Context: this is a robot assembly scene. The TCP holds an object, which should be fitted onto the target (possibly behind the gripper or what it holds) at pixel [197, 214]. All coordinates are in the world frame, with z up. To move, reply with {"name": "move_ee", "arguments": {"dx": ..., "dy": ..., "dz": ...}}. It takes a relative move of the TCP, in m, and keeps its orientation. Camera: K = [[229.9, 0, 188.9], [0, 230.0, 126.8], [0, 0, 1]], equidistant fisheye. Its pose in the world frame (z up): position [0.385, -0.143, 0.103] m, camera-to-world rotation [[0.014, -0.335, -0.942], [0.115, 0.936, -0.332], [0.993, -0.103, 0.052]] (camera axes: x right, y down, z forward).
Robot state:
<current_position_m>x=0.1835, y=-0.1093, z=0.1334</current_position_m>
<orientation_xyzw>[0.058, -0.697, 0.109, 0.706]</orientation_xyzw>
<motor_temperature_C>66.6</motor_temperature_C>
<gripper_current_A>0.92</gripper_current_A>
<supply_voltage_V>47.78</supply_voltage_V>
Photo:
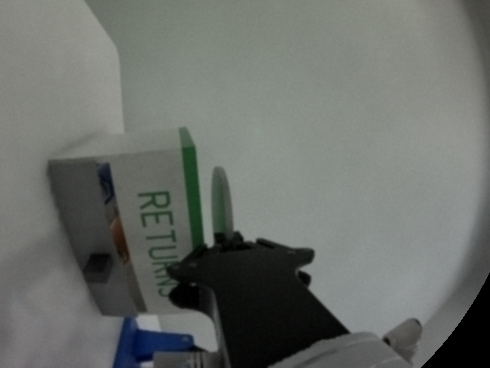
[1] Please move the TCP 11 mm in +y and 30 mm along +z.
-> {"name": "move_ee", "arguments": {"dx": 0.0000, "dy": 0.0110, "dz": 0.0300}}
